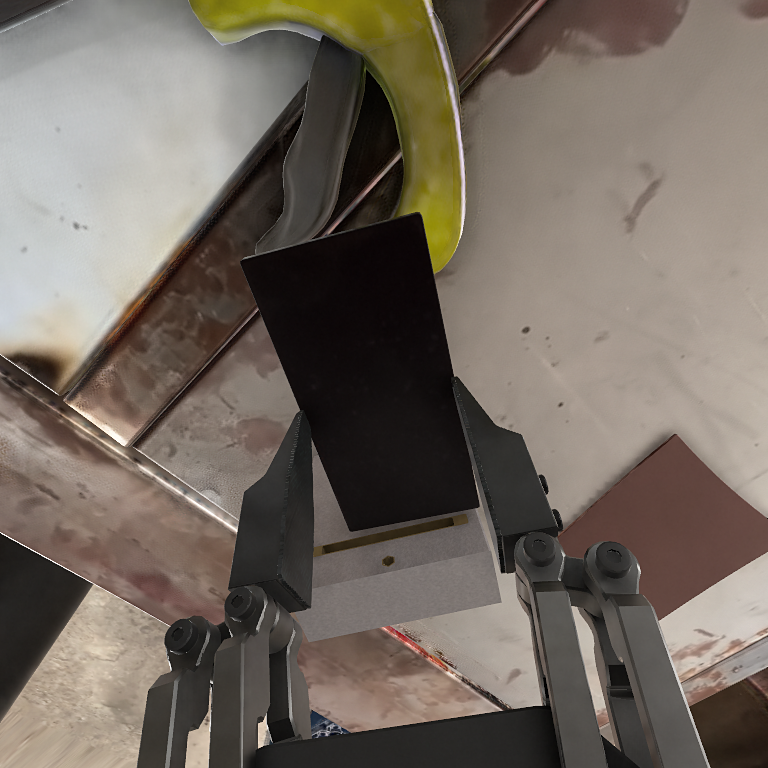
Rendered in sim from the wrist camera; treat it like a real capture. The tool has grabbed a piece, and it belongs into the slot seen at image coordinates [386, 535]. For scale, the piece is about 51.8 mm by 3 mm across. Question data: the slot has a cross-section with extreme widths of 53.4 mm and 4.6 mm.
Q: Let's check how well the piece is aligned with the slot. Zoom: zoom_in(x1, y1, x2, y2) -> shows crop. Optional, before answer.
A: zoom_in(190, 150, 640, 600)
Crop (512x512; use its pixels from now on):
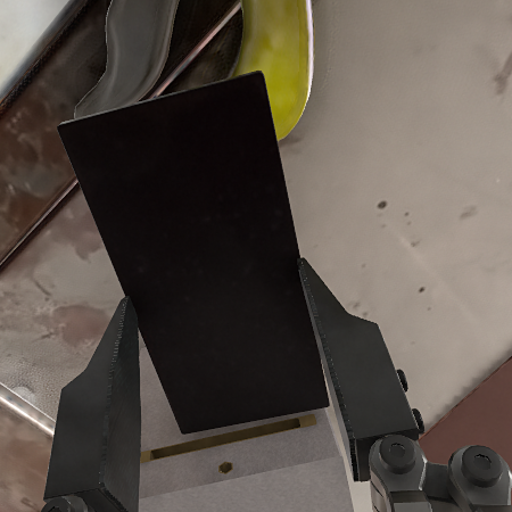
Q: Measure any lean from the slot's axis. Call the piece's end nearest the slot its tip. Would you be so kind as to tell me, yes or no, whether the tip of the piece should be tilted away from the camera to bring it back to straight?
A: No
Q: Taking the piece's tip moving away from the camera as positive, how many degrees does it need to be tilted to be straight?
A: -5.4°
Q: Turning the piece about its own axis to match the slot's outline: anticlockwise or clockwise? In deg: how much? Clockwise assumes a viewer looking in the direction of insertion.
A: anticlockwise, 2.2°
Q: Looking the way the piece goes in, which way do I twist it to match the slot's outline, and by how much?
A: Counterclockwise, 2.2°
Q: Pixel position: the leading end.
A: [254, 418]
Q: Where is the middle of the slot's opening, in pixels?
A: [224, 439]
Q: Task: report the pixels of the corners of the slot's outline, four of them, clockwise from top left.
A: [150, 450], [298, 417], [300, 427], [149, 460]
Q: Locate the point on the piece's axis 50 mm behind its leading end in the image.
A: [218, 301]
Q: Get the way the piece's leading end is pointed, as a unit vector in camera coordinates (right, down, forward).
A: [0.24, 0.84, 0.49]
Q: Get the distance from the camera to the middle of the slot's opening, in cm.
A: 18.9 cm
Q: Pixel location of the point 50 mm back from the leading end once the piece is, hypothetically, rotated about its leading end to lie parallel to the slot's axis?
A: [218, 293]
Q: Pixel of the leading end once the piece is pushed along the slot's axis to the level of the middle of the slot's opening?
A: [257, 429]
